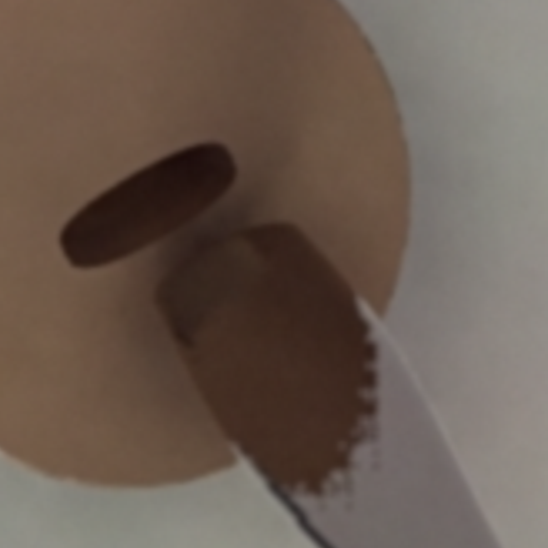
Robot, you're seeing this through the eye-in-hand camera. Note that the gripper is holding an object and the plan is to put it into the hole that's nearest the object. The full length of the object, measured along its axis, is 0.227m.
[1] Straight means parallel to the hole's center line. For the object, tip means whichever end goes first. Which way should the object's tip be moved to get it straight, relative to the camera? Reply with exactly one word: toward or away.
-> toward
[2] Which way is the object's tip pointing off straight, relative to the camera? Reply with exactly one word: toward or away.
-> away
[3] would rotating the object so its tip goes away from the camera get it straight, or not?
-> no
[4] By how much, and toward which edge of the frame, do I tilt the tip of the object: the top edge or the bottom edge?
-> 12° toward the bottom edge
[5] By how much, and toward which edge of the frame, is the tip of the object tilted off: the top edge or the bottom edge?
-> 12° toward the top edge
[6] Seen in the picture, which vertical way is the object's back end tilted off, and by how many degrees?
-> Down, 12°
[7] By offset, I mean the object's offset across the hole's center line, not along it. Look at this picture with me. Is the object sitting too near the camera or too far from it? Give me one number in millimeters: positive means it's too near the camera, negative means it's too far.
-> -9.0 mm
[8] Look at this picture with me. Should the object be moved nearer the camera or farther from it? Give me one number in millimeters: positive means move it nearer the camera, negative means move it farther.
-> +9.0 mm
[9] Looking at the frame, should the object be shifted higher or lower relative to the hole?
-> Higher
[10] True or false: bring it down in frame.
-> False
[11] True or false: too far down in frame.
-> True
